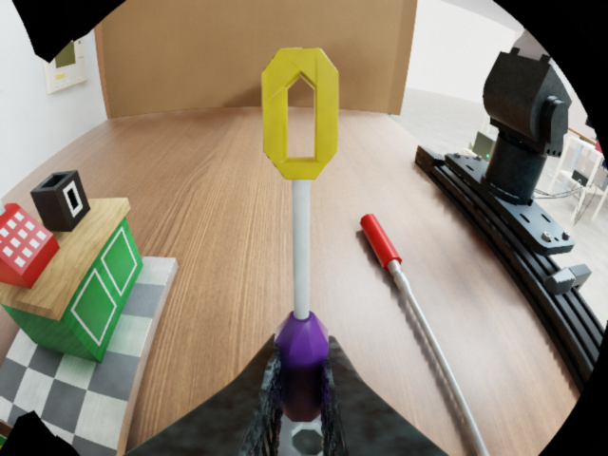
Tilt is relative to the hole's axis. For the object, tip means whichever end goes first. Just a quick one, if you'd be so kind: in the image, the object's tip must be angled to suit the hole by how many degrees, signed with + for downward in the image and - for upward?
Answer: -15°
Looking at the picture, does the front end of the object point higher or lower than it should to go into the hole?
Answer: lower
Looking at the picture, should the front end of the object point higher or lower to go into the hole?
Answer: higher
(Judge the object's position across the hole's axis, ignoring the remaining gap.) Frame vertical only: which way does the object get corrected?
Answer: Toward the bottom
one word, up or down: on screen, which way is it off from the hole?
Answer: up
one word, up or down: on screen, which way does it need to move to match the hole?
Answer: down
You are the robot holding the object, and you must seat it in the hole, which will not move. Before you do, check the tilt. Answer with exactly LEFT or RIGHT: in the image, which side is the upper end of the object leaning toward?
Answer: LEFT
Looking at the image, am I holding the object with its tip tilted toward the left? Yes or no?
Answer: No
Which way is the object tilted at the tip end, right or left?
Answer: Right
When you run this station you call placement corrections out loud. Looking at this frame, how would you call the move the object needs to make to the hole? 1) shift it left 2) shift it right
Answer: 2
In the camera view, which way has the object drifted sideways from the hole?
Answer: To the left
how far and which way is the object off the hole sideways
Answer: 5 mm left
